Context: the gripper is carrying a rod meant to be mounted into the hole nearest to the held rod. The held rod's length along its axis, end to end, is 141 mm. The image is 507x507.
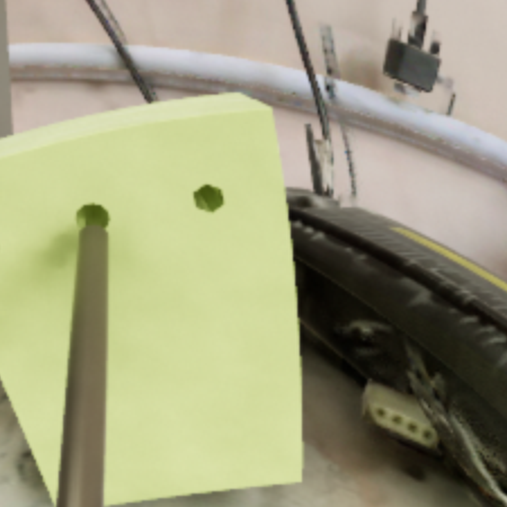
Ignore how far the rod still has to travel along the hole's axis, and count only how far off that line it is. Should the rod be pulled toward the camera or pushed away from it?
pulled

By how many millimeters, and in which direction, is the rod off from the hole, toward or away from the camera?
2.1 mm away from the camera

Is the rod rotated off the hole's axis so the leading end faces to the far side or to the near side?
near side

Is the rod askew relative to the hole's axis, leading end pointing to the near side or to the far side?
near side
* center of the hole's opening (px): (92, 218)
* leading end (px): (93, 237)
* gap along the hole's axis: 5.4 mm
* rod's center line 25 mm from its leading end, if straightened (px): (92, 287)
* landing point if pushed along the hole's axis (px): (93, 228)
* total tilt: 12°
